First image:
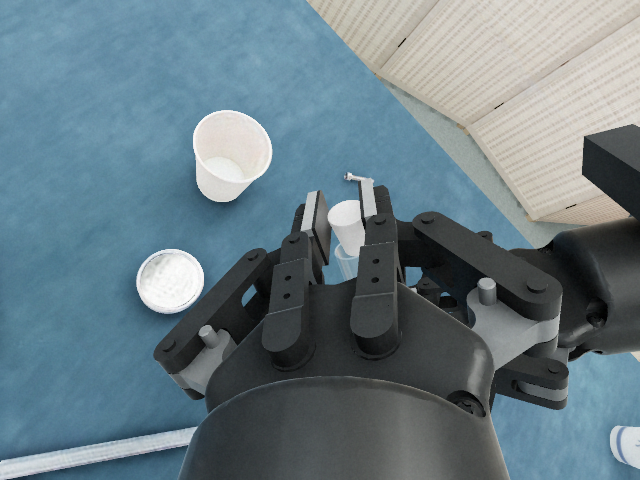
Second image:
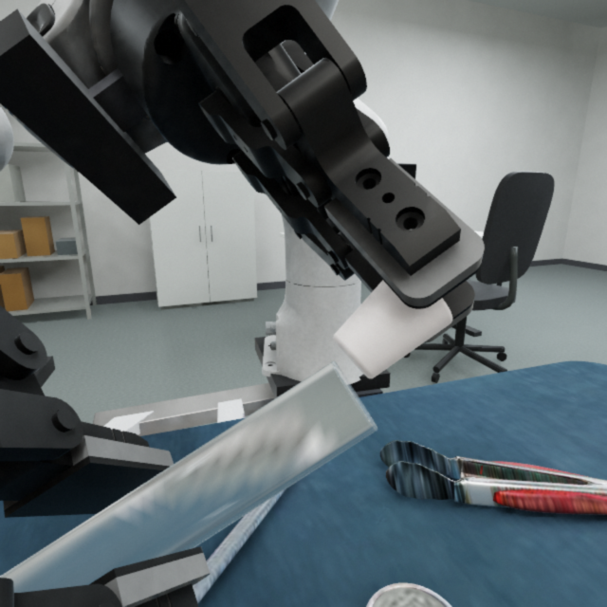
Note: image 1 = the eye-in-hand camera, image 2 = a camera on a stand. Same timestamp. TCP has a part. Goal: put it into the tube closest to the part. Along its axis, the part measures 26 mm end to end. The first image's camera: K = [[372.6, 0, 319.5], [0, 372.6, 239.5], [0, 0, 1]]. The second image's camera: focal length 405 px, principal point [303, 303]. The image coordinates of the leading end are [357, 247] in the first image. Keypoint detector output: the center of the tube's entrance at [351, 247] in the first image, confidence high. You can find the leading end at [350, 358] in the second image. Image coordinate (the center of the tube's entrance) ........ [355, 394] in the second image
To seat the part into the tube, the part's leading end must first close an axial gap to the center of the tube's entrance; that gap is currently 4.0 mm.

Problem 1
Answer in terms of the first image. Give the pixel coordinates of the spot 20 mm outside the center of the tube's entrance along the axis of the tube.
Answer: [341, 219]
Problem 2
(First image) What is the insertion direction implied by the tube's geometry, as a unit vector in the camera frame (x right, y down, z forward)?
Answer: [0.31, 0.80, 0.51]
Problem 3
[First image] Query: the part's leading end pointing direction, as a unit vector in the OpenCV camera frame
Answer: [0.29, 0.71, 0.64]
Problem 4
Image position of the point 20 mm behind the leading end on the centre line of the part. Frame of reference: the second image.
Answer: [406, 308]
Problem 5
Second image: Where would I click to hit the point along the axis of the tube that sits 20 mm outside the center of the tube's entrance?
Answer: [419, 353]
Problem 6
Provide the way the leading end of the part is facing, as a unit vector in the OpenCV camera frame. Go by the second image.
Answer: [-0.75, 0.66, -0.05]
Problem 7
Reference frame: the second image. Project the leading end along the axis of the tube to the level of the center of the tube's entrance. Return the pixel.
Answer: [338, 366]
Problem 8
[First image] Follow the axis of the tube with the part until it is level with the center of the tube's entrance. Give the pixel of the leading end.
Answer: [359, 252]
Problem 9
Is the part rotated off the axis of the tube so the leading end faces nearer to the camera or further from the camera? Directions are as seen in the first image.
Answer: Further
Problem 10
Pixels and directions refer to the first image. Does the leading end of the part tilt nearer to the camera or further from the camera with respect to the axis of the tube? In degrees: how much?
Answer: Further, 9.0°
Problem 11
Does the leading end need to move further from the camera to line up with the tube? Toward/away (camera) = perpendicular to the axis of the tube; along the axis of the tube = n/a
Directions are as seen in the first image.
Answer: Yes
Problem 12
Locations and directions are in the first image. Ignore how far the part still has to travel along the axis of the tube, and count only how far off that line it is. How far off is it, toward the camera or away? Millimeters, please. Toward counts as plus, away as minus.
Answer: +8.1 mm
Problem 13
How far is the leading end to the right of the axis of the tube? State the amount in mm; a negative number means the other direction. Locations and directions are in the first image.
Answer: 3.7
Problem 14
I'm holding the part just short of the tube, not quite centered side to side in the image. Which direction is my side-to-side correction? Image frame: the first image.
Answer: Leftward.
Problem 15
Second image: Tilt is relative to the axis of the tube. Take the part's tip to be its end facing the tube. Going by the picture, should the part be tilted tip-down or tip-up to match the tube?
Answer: tip-up
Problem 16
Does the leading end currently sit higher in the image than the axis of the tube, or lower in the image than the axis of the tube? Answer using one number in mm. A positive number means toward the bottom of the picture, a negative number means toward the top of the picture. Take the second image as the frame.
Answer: -8.5
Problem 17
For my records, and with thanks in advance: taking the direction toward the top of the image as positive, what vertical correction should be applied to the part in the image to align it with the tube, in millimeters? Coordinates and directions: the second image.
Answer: -8.5 mm
